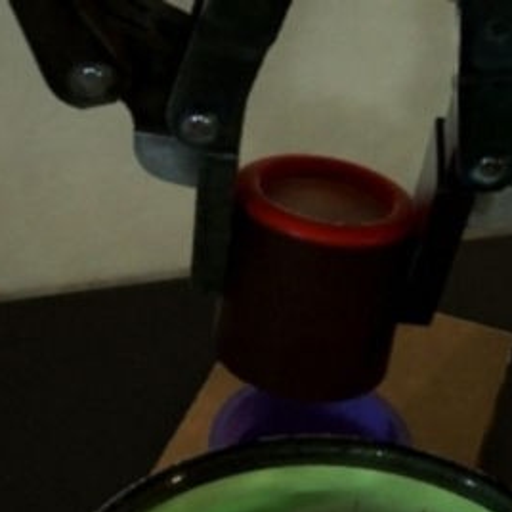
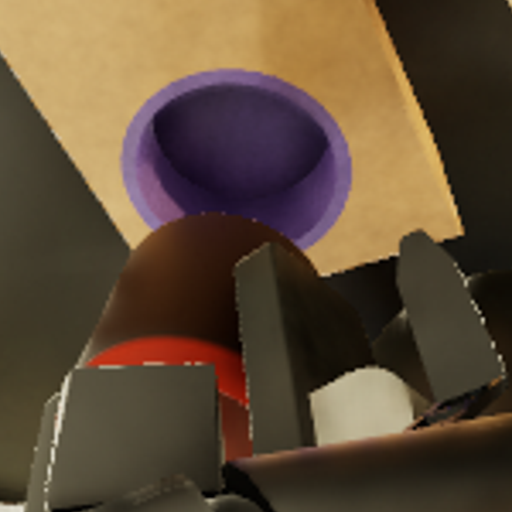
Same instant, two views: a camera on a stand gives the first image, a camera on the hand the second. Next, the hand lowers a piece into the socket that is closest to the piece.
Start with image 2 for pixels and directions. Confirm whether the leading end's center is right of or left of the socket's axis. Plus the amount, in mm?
Right, 1.1 mm
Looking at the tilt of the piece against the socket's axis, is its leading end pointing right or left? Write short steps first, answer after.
Leading end at (222, 309)
10 mm back along its center line: (214, 340)
If it were straight, that would be at (217, 349)
The difference has a component of 4.7 px left
At about 5.92 px/mm, that's 4.7 / 5.92 = 0.8 mm
Its tail end leans asin(0.8 / 10) = 5° that way, so its leading end points right
Final answer: Right
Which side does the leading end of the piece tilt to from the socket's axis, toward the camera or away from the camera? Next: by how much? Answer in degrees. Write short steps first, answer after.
If it were straight, the piece would be seen about 43° from end-on
It's seen about 33° from end-on
Its tail end leans 43 - 33 = 10° toward the camera, so its leading end points away from the camera
Final answer: Away, 10 degrees
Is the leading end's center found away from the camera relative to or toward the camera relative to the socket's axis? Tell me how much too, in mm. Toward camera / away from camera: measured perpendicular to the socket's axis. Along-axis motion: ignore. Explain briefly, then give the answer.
Image 2: leading end at (222, 309), socket at (233, 175)
Image 1: leading end at (300, 352), socket at (311, 442)
Let g be the gap along the axis, d the offset away from image 2's camera, and s the offset to the right in image 2
s ≈ 1.1 mm
In image 2 it looks 24.4 mm out along the axis: 0.55 g + 0.84 d = 24.4
In image 1 it looks 19.0 mm out along the axis: 0.7 g - 0.5 d - 0.51 s = 19.0
Solving: g = 33.2 mm, d = 7.3 mm
Final answer: Away, 7.3 mm
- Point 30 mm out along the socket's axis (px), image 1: (322, 348)
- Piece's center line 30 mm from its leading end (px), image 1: (324, 225)
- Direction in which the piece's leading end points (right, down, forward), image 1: [-0.17, 0.79, 0.59]
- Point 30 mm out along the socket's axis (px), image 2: (222, 265)
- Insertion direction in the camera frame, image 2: [0.14, -0.50, 0.86]
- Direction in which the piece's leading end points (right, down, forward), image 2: [0.21, -0.33, 0.92]
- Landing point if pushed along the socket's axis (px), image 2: (235, 203)
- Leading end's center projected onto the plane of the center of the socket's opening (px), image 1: (290, 457)
